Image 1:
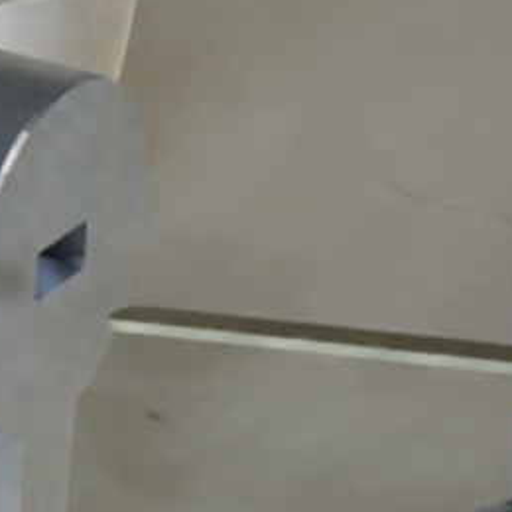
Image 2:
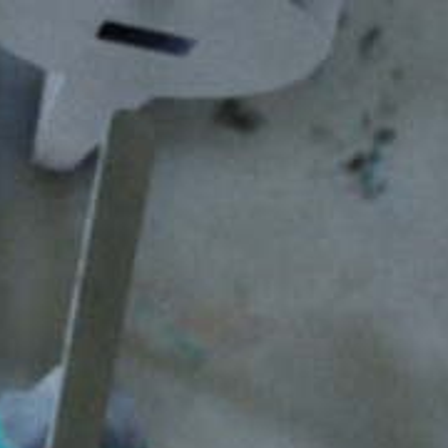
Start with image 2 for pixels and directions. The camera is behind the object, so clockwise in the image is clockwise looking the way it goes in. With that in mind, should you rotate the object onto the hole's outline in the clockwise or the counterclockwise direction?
Rotate it in the counterclockwise direction.
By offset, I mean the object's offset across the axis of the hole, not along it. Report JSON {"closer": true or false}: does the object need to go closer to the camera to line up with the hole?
{"closer": true}
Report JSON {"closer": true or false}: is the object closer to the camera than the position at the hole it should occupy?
{"closer": false}
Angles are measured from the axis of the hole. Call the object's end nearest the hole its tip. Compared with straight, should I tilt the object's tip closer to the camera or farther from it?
Closer to the camera.
